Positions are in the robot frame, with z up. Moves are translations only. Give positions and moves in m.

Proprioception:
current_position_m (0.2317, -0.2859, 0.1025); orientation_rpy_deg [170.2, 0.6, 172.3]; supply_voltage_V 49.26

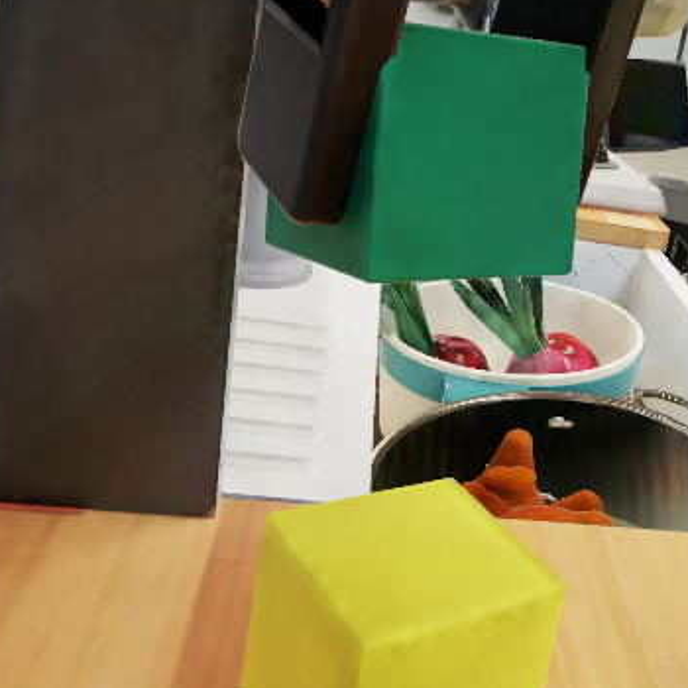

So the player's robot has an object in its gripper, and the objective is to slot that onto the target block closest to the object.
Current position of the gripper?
(0.2317, -0.2859, 0.1025)
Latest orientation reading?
[170.2, 0.6, 172.3]
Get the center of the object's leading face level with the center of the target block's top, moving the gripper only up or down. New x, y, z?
(0.2317, -0.2859, 0.0663)
